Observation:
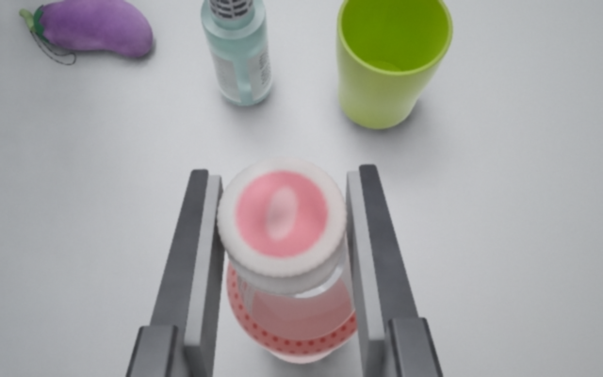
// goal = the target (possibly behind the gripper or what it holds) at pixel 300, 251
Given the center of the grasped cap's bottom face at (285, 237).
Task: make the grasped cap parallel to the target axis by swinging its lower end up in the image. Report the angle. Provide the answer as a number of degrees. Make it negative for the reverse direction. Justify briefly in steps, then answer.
Lower end at (285, 237)
10 mm back along its center line: (283, 224)
If it were straight, that would be at (284, 227)
The difference has a component of 3.0 px up in the image
At about 4.07 px/mm, that's 3.0 / 4.07 = 0.7 mm
Its tail end leans asin(0.7 / 10) = 4° that way, so its lower end points down in the image
Answer: 4
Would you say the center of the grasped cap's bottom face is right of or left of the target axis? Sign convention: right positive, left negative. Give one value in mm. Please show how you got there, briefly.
Lower end at (285, 237), target at (300, 251)
Gap along the axis ≈ 42.2 mm
Pushed straight on, it lands at (287, 267)
Its miss has a component of 12.6 px left
Scale that way ≈ 3.03 px/mm
Offset = 12.6 / 3.03 = 4.2 mm
Answer: -4.2
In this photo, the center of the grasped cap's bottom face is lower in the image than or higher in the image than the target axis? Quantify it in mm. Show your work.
Lower end at (285, 237), target at (300, 251)
Gap along the axis ≈ 42.2 mm
Pushed straight on, it lands at (287, 267)
Its miss has a component of 16.4 px down in the image
Scale that way ≈ 3.0 px/mm
Offset = 16.4 / 3.0 = 5.5 mm
Answer: Lower, 5.5 mm
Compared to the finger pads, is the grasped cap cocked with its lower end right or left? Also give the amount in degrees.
0°
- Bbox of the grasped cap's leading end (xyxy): [225, 182, 344, 296]
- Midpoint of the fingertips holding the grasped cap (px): (285, 196)
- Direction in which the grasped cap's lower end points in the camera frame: [0.01, 0.39, 0.92]
